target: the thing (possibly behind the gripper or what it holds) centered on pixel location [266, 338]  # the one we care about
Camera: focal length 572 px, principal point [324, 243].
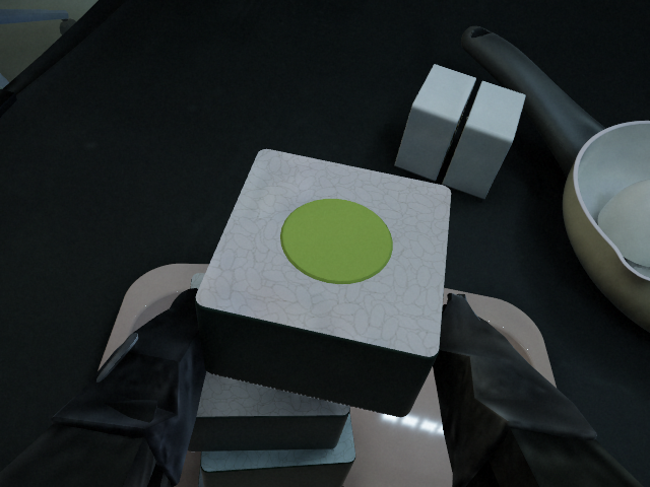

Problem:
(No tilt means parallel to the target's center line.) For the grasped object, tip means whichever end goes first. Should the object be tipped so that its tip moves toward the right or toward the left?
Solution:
Its tip should move toward the left.

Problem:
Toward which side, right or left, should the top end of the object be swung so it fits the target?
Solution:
right

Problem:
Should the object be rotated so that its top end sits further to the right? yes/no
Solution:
yes

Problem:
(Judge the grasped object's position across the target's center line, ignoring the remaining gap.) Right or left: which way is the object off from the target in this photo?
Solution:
It's off to the right.

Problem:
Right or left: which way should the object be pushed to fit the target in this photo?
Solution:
It should be pushed to the left.

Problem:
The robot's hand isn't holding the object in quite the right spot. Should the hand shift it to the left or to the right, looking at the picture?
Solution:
It should shift it to the left.

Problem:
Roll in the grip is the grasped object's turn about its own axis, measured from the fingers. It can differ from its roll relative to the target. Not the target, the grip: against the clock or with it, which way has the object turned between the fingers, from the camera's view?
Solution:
with

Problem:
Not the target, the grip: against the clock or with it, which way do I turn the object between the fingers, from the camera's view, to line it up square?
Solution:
against

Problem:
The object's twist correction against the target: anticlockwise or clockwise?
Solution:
The twist correction is anticlockwise.

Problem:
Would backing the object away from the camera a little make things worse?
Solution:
No

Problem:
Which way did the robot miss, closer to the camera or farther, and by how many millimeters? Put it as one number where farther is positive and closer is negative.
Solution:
-5.5 mm
